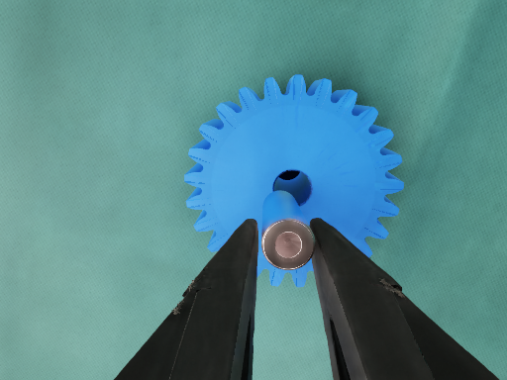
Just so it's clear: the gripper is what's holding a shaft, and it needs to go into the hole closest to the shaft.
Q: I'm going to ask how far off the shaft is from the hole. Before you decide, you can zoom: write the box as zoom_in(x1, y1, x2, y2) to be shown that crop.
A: zoom_in(220, 150, 350, 280)
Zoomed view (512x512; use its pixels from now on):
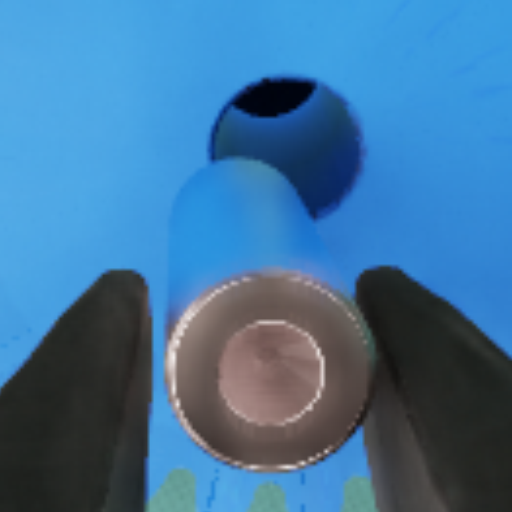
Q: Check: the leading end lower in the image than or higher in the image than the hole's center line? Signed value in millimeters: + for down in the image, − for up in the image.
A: 4.4
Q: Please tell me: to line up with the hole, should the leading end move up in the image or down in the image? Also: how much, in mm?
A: Up, 4.4 mm
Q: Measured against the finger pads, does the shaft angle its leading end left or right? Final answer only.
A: Left
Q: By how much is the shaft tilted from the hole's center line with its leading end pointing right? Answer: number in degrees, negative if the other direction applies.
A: -1
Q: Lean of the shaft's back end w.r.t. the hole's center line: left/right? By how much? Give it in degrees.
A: Right, 1°
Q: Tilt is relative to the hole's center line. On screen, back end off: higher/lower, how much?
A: Higher, 7°
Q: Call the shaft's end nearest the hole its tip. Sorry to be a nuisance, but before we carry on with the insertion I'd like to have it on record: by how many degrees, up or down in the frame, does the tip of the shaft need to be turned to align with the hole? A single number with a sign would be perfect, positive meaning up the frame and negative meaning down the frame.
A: +7°
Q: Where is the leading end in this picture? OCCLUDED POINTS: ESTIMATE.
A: (237, 224)
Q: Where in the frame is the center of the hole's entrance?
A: (287, 151)
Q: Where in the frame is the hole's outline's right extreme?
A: (360, 152)
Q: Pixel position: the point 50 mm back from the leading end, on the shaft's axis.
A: (271, 373)
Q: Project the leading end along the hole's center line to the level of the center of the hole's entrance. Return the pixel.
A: (234, 196)
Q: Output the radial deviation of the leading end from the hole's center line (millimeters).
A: 6.6 mm
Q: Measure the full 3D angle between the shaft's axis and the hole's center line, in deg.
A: 7°
